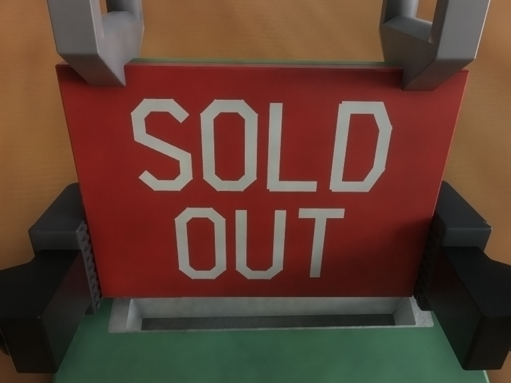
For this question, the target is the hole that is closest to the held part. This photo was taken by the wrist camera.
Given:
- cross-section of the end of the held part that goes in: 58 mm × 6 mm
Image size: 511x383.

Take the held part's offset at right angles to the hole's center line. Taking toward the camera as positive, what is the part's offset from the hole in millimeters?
-1.4 mm

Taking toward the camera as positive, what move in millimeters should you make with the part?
1.4 mm

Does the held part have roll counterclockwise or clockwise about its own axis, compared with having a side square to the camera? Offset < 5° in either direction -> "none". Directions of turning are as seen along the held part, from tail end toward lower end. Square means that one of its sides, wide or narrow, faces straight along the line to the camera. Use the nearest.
none

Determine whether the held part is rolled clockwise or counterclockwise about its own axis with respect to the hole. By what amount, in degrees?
1° clockwise

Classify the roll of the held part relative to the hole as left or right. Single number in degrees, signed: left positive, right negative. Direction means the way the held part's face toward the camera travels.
1

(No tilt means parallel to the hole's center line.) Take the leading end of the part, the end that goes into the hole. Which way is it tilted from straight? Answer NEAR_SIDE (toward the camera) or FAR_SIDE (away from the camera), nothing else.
NEAR_SIDE

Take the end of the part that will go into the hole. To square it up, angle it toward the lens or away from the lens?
Away from the lens

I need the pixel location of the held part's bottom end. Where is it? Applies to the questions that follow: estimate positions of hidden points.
[258, 287]

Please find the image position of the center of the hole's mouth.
[271, 311]

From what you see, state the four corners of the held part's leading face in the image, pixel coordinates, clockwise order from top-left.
[110, 277], [402, 277], [412, 298], [101, 298]

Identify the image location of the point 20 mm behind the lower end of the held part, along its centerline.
[260, 196]

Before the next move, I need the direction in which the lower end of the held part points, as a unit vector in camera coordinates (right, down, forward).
[-0.02, 0.88, 0.47]

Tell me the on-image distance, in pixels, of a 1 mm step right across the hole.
4.9

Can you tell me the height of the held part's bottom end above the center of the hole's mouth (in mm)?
8.4

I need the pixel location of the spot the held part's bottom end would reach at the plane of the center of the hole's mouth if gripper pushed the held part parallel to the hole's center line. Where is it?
[257, 303]
